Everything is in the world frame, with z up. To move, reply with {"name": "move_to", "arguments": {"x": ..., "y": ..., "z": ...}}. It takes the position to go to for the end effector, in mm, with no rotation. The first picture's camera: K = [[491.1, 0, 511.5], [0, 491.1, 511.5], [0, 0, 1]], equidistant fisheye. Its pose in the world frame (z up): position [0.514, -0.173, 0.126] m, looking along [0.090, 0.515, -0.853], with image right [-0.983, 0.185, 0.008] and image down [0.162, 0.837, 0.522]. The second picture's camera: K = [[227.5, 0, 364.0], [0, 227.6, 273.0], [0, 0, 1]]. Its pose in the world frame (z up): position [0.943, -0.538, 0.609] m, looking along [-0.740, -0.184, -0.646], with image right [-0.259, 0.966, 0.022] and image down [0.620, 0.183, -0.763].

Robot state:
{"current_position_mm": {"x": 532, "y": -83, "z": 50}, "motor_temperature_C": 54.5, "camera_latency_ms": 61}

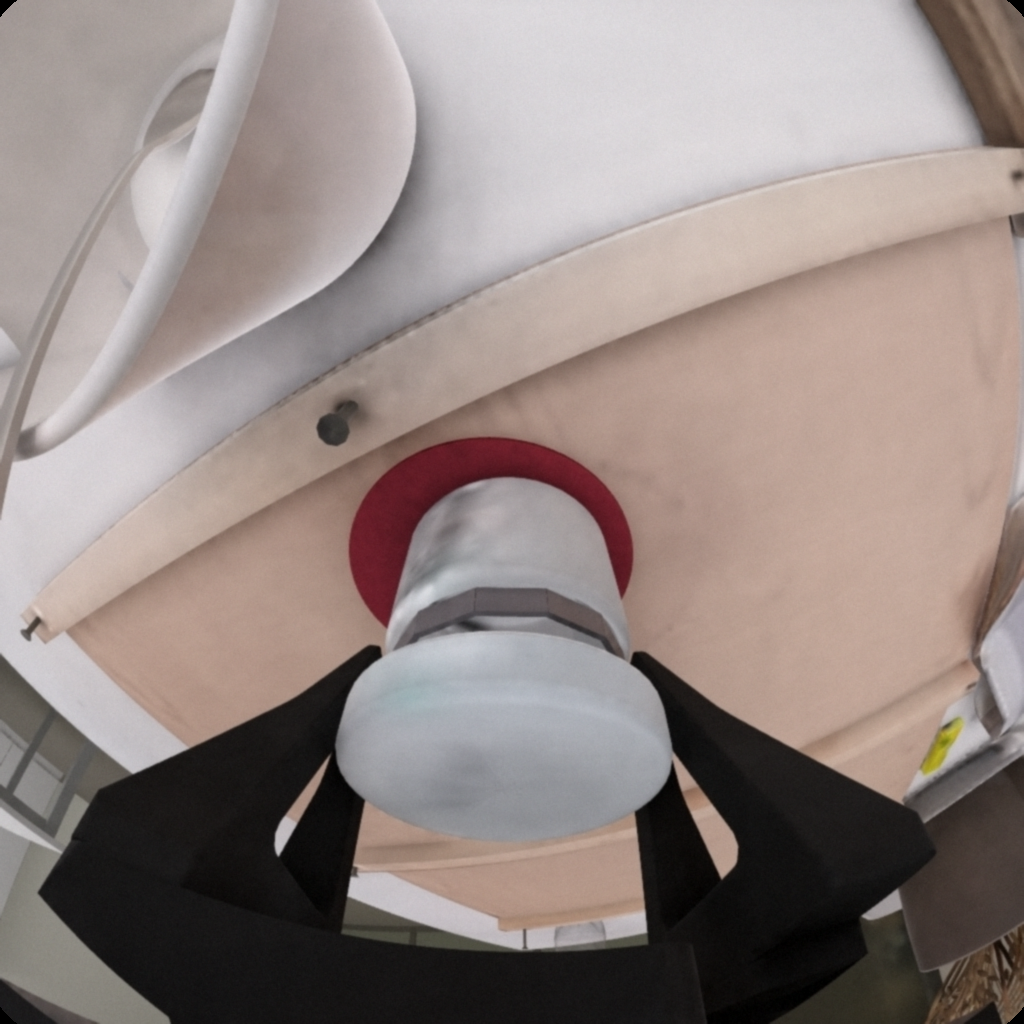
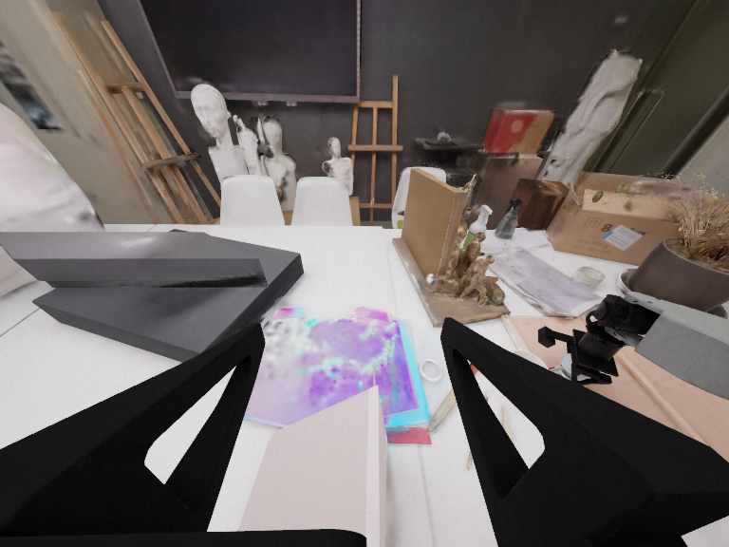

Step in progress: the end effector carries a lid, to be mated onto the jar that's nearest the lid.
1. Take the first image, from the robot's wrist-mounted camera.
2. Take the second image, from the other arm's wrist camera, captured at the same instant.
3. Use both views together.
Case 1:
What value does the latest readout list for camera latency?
61 ms
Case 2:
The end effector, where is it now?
{"x": 532, "y": -83, "z": 50}
